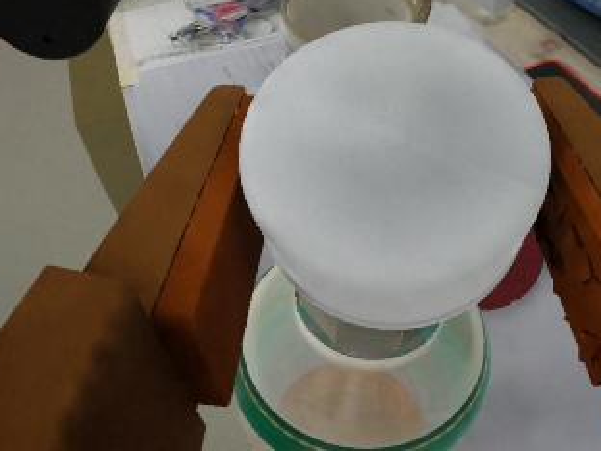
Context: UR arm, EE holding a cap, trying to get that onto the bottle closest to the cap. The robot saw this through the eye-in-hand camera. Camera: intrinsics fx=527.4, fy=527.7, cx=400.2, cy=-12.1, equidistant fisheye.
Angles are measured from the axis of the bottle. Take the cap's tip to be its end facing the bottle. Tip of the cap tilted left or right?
Right
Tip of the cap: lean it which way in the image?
Left
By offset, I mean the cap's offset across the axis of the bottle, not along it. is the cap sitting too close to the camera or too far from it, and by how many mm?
too close to the camera, 4.3 mm
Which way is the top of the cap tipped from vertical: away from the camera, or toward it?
toward
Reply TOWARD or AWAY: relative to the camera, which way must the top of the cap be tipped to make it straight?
AWAY
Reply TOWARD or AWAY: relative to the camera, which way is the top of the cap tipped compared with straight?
TOWARD
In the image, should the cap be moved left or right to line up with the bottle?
Left
